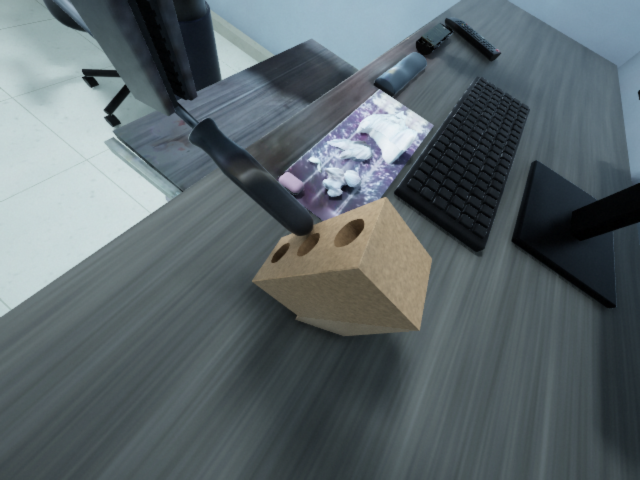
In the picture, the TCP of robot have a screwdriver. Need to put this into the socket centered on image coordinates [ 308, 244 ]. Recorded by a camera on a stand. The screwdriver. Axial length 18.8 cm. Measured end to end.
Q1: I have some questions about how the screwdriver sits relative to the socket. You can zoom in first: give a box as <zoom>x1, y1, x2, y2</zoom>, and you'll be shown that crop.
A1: <zoom>200, 140, 350, 290</zoom>
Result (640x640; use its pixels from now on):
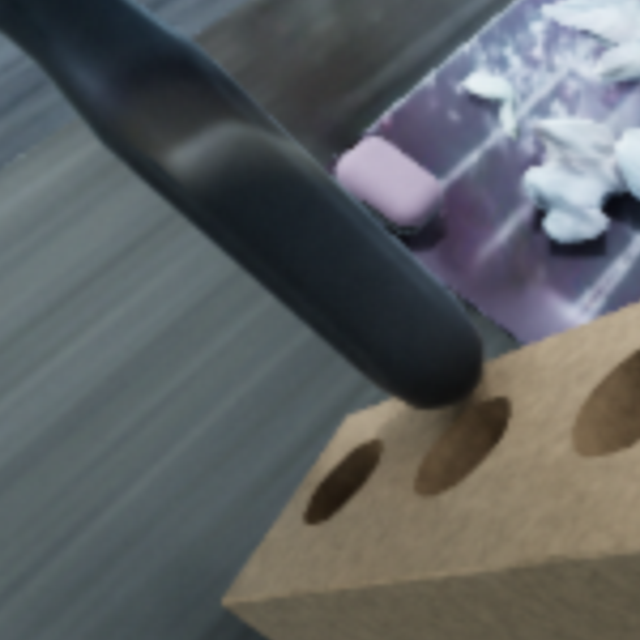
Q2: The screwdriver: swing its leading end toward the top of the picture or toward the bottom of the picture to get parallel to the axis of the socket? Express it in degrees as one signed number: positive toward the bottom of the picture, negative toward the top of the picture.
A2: 2
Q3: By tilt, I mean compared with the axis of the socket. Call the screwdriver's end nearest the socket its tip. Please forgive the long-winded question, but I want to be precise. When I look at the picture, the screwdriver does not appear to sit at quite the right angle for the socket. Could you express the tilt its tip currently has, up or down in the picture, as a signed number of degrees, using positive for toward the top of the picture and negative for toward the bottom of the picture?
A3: +2°
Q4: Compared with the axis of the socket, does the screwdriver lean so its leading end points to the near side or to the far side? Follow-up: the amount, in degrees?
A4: 1° to the far side
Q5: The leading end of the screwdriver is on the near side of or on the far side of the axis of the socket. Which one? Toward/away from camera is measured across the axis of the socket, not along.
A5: far side
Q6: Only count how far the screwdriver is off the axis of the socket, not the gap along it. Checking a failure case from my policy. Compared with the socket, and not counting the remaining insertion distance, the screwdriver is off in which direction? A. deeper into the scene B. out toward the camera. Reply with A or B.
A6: A
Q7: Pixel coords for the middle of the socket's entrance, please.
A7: [462, 446]
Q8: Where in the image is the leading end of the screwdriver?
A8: [467, 390]
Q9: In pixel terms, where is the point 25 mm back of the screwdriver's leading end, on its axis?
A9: [357, 287]
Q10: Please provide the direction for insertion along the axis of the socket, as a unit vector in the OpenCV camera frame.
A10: [0.65, 0.65, 0.39]
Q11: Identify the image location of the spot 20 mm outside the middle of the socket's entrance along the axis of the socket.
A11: [368, 356]
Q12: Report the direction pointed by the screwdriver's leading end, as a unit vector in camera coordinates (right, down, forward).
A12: [0.67, 0.62, 0.41]
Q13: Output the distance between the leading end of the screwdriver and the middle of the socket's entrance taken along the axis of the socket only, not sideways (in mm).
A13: 0
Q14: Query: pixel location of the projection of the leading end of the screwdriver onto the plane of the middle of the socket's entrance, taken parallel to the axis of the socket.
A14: [469, 392]
